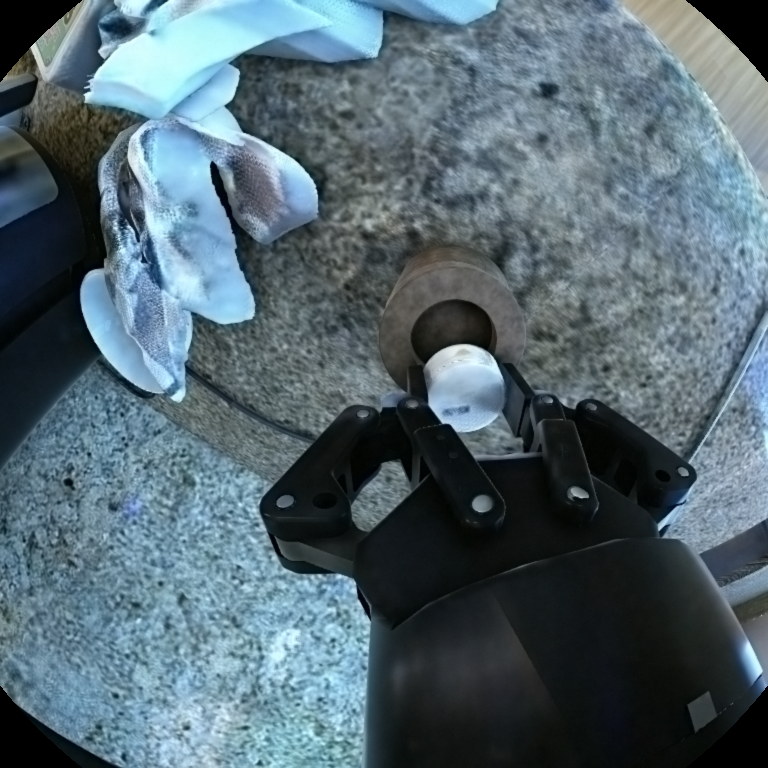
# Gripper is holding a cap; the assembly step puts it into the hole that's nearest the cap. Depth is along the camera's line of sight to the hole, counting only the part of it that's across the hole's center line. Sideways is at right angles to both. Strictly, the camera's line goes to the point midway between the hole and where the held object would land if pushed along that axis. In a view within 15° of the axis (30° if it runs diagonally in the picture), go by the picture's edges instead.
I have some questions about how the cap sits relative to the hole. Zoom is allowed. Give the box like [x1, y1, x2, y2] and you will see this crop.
[340, 250, 580, 490]
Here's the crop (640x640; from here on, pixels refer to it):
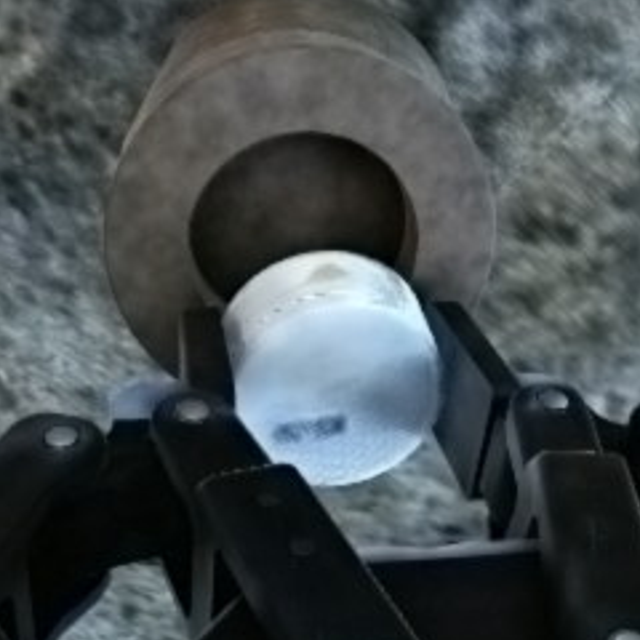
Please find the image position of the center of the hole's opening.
[304, 246]
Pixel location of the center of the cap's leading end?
[321, 345]
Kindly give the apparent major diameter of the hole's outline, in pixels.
232
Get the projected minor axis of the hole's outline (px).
217
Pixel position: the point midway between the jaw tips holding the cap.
[321, 343]
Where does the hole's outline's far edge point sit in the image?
[334, 345]
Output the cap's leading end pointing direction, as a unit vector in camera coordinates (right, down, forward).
[0.03, -0.55, 0.84]
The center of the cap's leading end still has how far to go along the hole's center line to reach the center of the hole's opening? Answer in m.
0.0026 m
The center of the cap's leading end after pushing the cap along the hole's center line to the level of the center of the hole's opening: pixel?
[319, 339]
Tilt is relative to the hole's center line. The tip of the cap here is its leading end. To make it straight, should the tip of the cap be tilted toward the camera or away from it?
The tip should be tilted 6° away from the camera.
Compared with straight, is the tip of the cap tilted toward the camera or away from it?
The tip is tilted 6° toward the camera.
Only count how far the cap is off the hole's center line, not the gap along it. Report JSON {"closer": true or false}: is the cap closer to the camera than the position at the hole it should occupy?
{"closer": false}
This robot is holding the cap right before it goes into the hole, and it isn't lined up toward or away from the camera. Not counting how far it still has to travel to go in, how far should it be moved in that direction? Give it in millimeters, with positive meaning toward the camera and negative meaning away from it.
+19.5 mm
